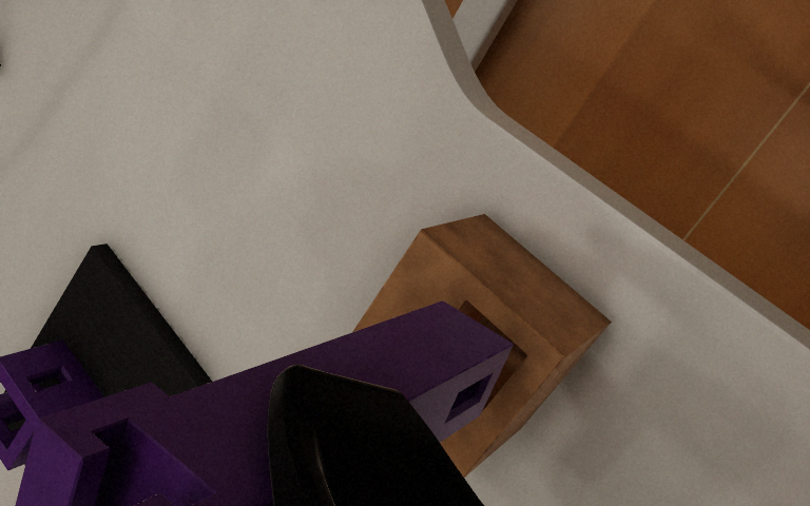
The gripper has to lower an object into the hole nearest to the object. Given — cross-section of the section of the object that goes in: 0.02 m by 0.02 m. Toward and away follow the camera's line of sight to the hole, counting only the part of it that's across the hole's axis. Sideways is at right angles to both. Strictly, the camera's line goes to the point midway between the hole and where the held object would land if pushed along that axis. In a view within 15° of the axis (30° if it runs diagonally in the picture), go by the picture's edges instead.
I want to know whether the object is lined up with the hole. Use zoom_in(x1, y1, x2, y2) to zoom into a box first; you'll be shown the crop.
zoom_in(310, 160, 620, 470)
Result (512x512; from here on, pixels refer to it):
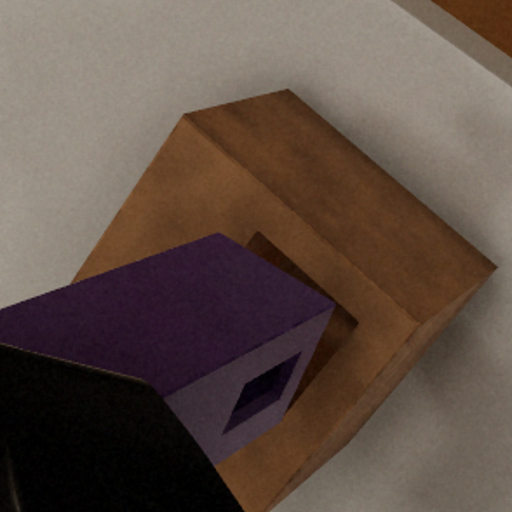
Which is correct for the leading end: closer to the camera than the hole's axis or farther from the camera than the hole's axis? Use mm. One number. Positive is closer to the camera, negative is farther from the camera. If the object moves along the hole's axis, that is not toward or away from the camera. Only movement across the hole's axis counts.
7.3
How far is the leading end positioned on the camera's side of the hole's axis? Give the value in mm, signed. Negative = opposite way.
7.3
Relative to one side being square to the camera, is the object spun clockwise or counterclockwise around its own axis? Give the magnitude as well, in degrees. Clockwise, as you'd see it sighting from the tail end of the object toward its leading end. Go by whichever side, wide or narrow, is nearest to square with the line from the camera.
counterclockwise, 35°
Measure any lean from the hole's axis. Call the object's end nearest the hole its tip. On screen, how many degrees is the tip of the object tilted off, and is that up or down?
2°, down
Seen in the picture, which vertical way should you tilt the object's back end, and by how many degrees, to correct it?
Down, 2°
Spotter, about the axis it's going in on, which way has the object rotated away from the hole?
Counterclockwise
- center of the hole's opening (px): (270, 323)
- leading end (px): (254, 323)
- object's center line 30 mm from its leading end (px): (146, 378)
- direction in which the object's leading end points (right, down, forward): [0.51, -0.11, 0.85]
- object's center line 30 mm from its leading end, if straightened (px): (147, 384)
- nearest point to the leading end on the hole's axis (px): (220, 352)
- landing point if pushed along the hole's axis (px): (302, 296)
